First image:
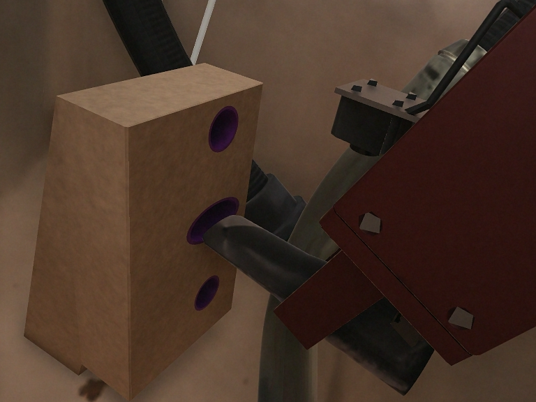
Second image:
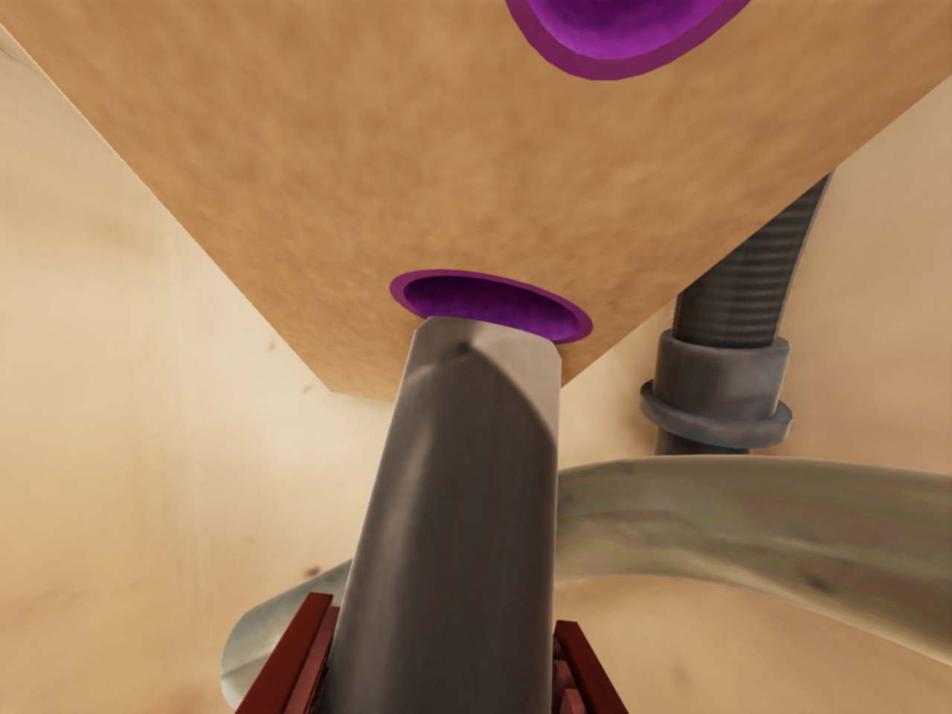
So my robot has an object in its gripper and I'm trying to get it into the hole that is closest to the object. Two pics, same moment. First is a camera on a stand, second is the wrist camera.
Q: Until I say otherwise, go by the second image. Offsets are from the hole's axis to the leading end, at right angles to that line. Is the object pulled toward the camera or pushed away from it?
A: pushed
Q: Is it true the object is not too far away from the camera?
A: No
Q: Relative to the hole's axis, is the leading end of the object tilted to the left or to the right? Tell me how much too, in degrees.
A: right, 1.0 degrees
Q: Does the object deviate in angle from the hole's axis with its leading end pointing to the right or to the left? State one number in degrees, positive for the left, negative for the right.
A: -1.0
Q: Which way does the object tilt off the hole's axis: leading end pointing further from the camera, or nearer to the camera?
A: nearer
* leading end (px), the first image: (219,226)
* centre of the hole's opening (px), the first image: (214,220)
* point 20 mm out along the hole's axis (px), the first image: (246,236)
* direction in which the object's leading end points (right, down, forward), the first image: [-0.81, -0.49, 0.33]
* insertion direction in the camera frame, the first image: [-0.83, -0.38, 0.40]
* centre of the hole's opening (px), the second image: (493,312)
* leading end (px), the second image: (492,331)
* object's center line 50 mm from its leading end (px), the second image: (448,620)
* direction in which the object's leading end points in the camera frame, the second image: [0.15, -0.93, 0.32]
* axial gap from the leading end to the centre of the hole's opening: 2.7 mm
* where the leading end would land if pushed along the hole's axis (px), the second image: (493,321)
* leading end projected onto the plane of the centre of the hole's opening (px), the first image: (215,224)
